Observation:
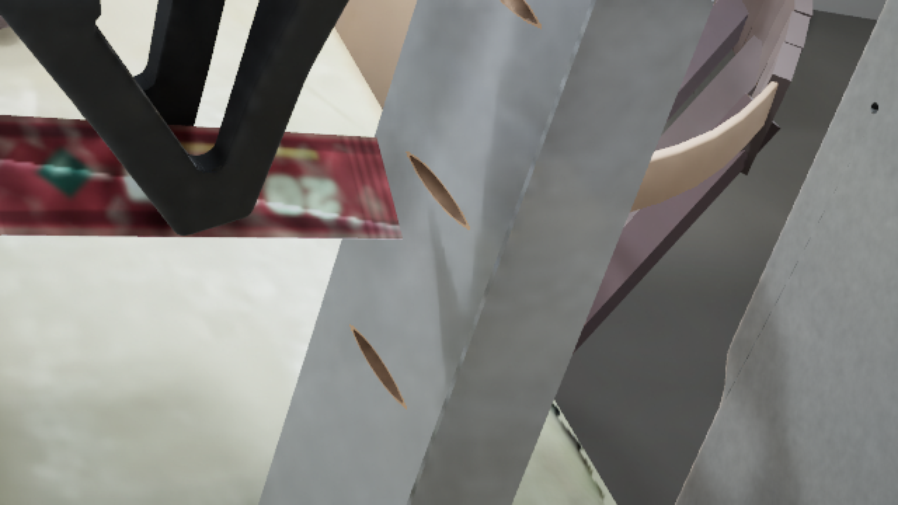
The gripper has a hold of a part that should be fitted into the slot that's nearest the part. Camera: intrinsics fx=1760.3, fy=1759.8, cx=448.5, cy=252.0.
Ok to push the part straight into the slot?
Yes. It's lined up and straight, so guide it straight in.
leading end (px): (390, 187)
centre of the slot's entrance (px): (437, 189)
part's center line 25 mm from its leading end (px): (277, 183)
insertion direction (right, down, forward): [0.85, 0.00, 0.52]
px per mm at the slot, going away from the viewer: 2.6
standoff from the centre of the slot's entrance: 10.7 mm
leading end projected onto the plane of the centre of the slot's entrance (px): (437, 188)
